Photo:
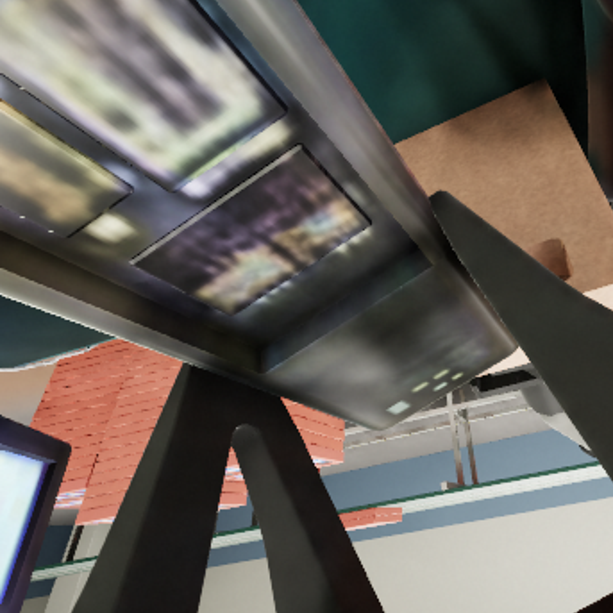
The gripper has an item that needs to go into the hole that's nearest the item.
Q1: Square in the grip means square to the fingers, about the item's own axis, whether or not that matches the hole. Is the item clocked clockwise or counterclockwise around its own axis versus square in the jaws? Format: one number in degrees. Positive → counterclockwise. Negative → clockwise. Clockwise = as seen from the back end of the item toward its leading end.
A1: 0

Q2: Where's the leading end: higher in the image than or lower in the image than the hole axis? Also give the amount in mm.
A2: lower, 29.3 mm

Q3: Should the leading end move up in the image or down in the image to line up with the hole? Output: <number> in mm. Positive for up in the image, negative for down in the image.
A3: +29.3

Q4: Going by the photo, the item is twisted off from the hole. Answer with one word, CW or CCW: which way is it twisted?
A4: CCW

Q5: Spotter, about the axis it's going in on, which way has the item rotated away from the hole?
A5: Counterclockwise

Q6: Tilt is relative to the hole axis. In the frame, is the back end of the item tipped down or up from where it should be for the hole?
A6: up

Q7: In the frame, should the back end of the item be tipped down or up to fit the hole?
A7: down

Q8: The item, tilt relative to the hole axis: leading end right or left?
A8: right

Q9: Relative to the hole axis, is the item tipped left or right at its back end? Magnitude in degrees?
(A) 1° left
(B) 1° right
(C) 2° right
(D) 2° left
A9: D

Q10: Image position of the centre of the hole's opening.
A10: (490, 281)

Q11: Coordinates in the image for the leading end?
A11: (445, 374)

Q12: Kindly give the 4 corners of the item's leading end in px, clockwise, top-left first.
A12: (374, 396), (503, 317), (523, 351), (384, 434)

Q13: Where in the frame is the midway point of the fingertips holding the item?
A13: (332, 284)

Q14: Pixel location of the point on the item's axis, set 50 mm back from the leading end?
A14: (327, 285)

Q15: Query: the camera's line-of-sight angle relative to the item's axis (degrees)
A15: 32°

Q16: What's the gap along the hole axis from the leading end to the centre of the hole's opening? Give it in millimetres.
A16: 3.9 mm

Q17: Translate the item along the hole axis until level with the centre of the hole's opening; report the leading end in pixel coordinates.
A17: (450, 378)

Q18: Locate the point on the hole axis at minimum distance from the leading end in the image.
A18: (486, 275)
